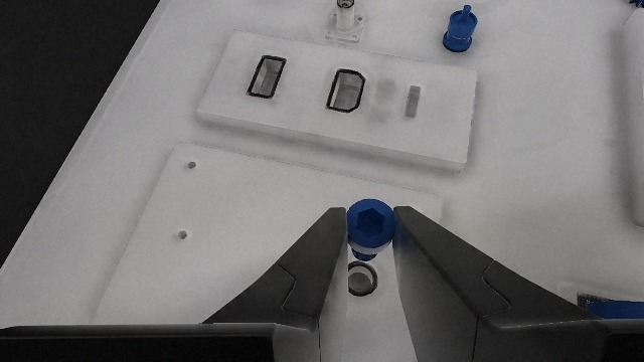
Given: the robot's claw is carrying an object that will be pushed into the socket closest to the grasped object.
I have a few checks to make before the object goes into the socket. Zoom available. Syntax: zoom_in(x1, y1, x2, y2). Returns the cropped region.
zoom_in(280, 200, 430, 350)
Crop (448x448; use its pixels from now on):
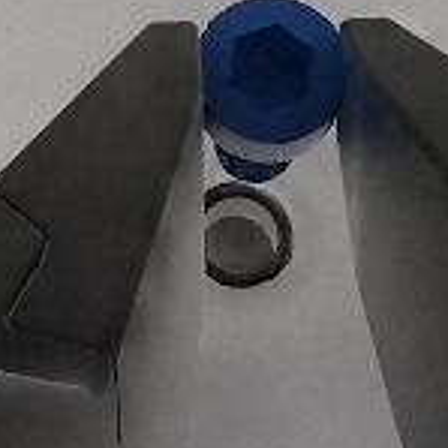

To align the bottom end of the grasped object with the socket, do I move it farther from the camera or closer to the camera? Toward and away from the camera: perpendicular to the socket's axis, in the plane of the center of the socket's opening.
Closer

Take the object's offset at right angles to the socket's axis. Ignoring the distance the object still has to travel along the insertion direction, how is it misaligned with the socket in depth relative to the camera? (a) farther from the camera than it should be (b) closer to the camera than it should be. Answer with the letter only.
a

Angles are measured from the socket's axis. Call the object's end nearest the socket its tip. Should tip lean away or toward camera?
toward

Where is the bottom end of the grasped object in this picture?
(254, 144)

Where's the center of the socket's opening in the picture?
(238, 234)

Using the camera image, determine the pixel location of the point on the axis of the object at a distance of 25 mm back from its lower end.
(269, 76)

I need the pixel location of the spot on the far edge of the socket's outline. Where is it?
(244, 196)

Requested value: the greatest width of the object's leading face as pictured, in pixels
82 px

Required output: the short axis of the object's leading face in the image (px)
78 px

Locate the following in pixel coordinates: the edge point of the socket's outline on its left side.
(199, 227)

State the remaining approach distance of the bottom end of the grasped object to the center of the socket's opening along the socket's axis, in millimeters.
Can't tell exactly when looking along the axis: roughly 18 to 35 mm. A look from the side would settle it.

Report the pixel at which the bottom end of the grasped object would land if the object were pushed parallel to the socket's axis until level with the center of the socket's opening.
(242, 220)

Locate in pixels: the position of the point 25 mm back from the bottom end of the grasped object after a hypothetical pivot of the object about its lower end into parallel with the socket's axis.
(269, 46)
